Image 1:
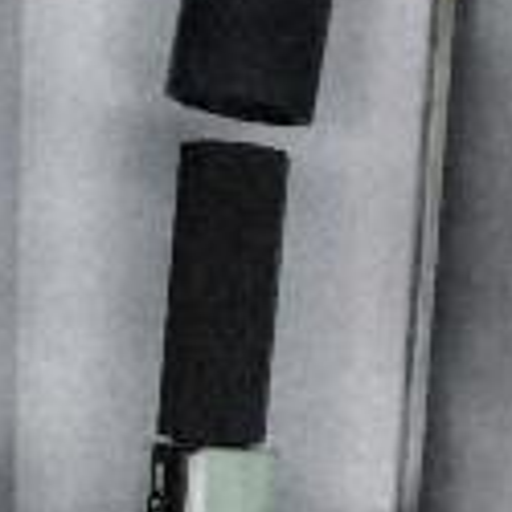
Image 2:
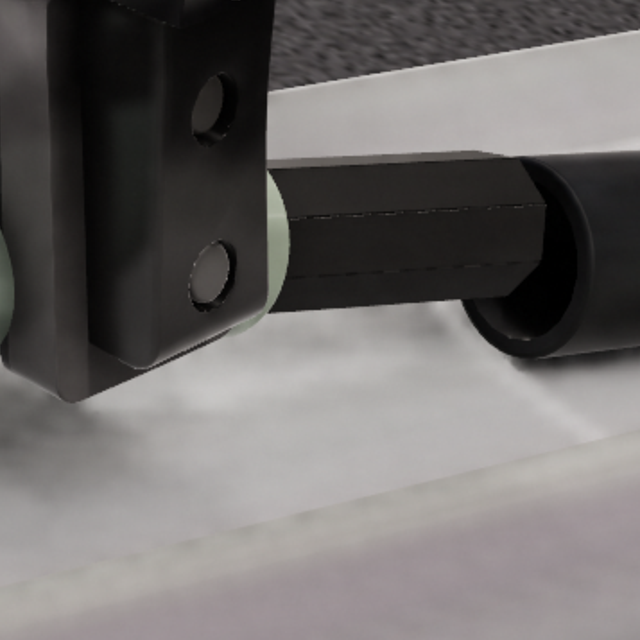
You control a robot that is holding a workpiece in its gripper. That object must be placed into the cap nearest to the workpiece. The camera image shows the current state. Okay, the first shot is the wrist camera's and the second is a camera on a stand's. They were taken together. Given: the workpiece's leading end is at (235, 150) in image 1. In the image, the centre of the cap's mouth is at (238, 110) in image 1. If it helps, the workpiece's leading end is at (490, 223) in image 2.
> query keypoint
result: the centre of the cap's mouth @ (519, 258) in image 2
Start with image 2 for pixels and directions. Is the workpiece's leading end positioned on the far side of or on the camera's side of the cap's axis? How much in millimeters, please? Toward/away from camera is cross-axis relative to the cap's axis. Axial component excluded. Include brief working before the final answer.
Image 2: leading end at (490, 223), cap at (519, 258)
Image 1: leading end at (235, 150), cap at (238, 110)
Let g be the gap along the axis, d the offset away from image 2's camera, and s the offset downward in image 2
s ≈ -3.4 mm
In image 2 it looks 2.4 mm out along the axis: 0.72 g + 0.7 d = 2.4
In image 1 it looks 0.6 mm across the axis (right is positive): -0.92 d + 0.39 s = 0.6
Solving: g = 5.4 mm, d = -2.1 mm
Final answer: 2.1 mm to the camera's side

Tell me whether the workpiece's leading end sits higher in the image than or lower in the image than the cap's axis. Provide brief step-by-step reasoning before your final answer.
Leading end at (490, 223), cap at (519, 258)
Gap along the axis ≈ 5.3 mm
Pushed straight in, it lands at (531, 219)
Its miss has a component of 37.0 px up in the image
Scale that way ≈ 10.8 px/mm
Offset = 37.0 / 10.8 = 3.4 mm
Final answer: Higher

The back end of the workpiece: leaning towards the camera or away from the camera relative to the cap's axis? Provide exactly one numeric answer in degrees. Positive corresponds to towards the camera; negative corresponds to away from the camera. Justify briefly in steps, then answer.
Leading end at (490, 223)
20 mm back along its center line: (345, 231)
If it were straight, that would be at (329, 236)
The difference has a component of 15.3 px towards the camera
At about 7.53 px/mm, that's 15.3 / 7.53 = 2.0 mm
Its back end leans asin(2.0 / 20) = 6° that way, so its leading end points away from the camera
Final answer: 6
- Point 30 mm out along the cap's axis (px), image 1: (197, 344)
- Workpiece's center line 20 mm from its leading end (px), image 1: (222, 312)
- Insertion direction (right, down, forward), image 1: [0.18, -0.98, -0.12]
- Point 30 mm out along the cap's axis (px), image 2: (278, 278)
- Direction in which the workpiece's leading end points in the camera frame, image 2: [0.68, -0.03, 0.73]
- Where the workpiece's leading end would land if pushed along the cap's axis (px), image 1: (243, 107)

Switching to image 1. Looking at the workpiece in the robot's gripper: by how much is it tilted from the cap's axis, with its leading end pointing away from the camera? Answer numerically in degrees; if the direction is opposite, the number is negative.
3

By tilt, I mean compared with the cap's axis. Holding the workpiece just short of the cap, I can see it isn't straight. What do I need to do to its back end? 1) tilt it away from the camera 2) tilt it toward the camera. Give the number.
1

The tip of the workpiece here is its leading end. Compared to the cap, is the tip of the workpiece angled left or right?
Left.

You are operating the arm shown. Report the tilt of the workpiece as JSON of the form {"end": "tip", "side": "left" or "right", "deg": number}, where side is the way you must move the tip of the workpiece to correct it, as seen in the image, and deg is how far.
{"end": "tip", "side": "right", "deg": 5}
